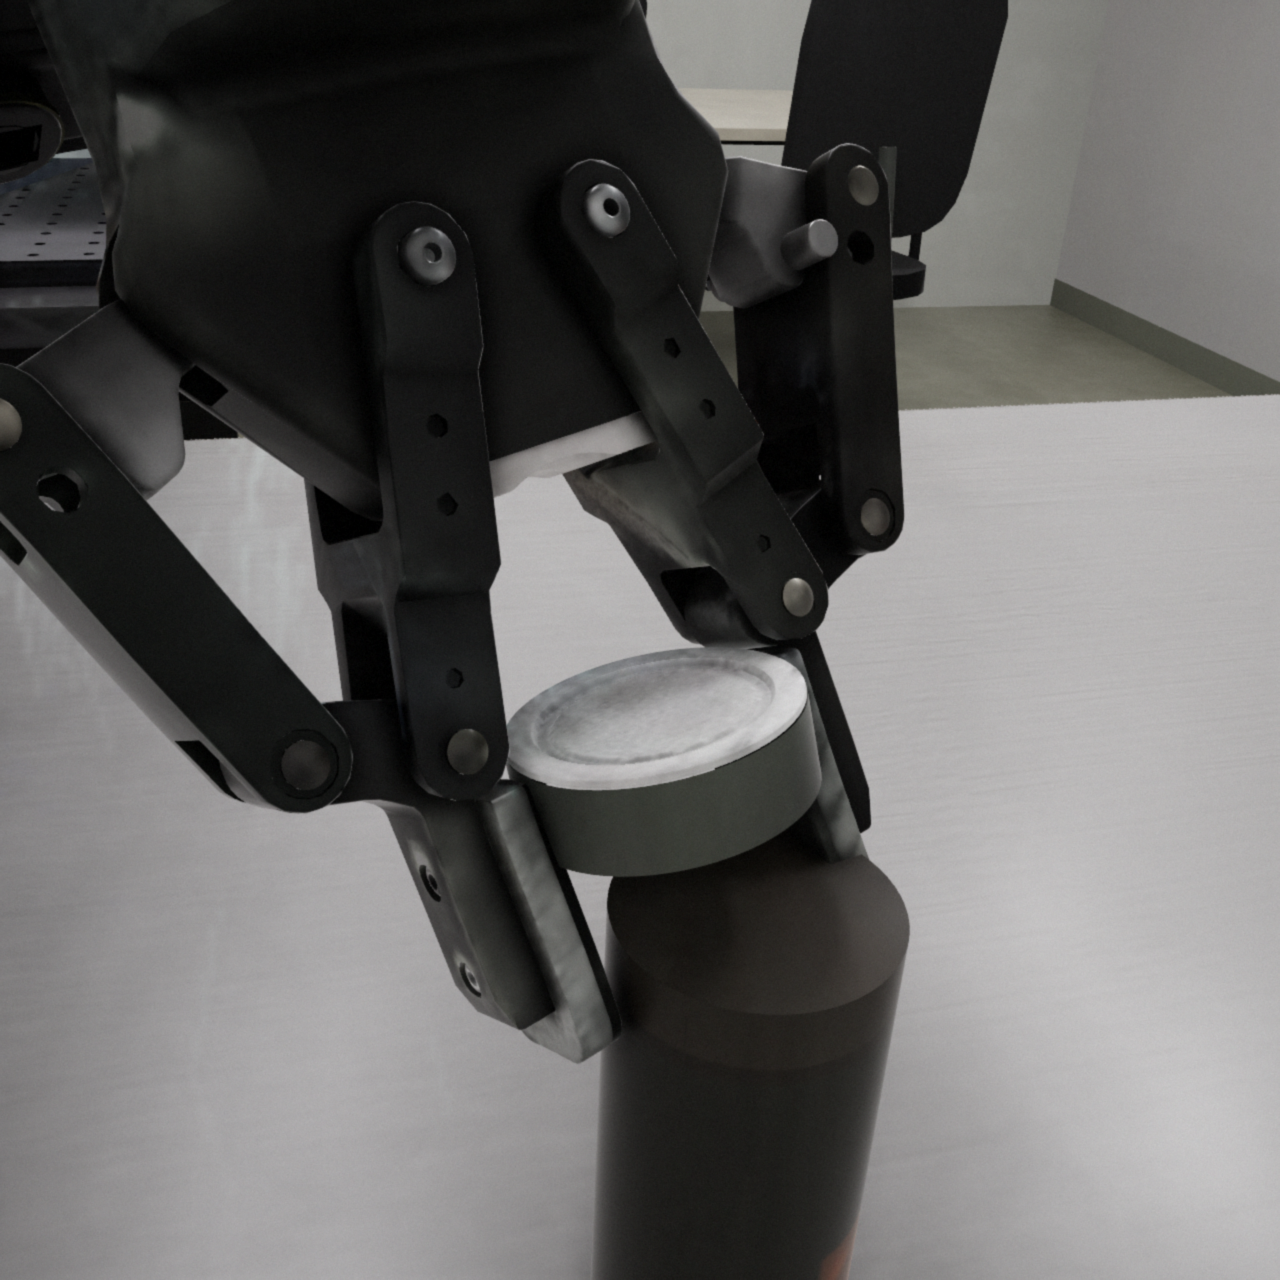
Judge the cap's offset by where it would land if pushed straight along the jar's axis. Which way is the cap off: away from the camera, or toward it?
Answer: away
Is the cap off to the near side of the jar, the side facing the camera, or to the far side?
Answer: far
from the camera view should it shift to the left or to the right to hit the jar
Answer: to the right
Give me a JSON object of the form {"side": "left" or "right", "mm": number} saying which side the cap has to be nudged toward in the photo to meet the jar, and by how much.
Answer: {"side": "right", "mm": 13}
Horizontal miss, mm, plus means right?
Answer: -13 mm
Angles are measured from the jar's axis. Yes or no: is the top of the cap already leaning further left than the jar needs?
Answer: yes
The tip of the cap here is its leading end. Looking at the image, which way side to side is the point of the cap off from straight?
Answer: Right
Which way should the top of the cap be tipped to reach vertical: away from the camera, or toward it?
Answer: toward
